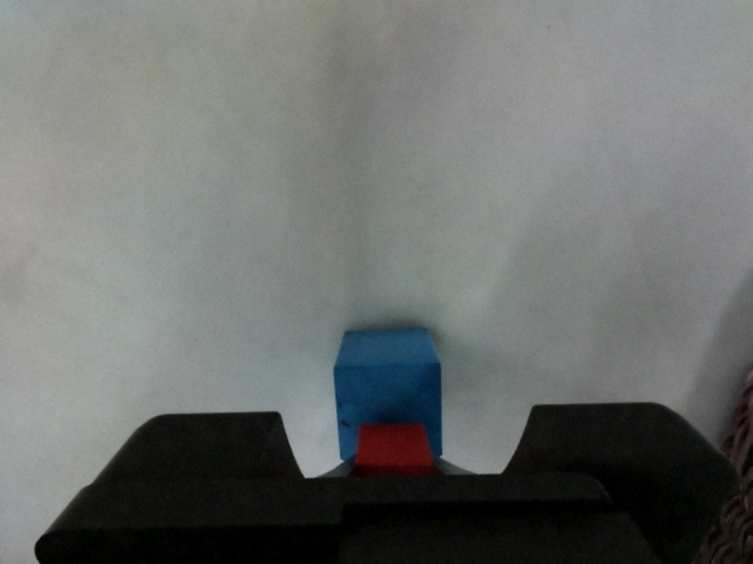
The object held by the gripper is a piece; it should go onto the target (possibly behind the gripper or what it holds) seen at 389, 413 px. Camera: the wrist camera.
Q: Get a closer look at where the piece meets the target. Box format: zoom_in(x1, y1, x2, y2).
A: zoom_in(320, 320, 550, 550)
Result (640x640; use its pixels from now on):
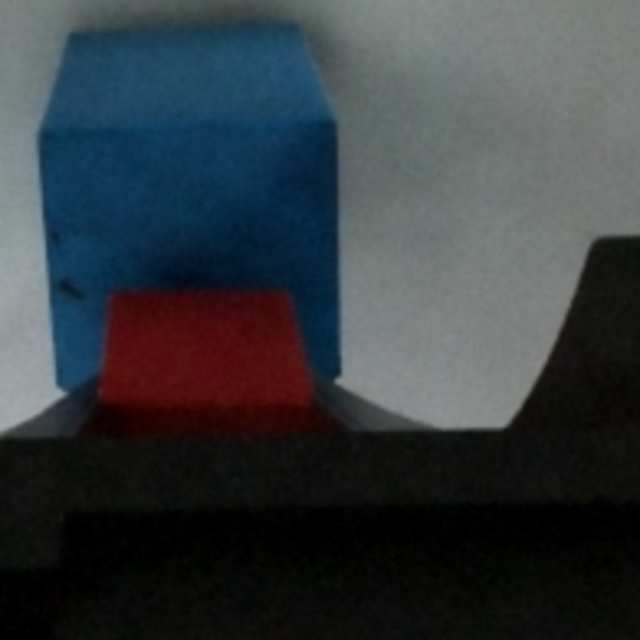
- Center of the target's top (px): [192, 262]
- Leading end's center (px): [200, 374]
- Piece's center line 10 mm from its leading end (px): [202, 415]
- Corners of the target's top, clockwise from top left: [33, 131], [338, 118], [343, 386], [55, 396]
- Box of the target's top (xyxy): [33, 118, 343, 396]
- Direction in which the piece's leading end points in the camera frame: [0.02, -0.12, 0.99]
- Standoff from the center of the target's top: 10 mm
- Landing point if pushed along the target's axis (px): [198, 336]
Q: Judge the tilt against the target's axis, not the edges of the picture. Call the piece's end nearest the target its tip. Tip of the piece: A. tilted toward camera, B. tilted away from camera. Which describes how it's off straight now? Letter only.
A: B
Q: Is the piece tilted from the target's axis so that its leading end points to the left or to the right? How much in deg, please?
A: 0°
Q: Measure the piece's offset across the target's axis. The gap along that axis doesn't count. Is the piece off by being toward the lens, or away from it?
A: Away from the lens, 14 mm.
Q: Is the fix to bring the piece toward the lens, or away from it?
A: Toward the lens, 14 mm.
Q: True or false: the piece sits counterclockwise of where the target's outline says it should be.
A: False.
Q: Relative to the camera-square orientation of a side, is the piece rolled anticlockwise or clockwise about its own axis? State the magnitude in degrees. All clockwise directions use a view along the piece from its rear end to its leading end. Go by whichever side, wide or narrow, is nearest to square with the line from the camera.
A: 2° clockwise
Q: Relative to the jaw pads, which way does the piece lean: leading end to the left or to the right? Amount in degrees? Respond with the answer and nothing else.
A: 1° right
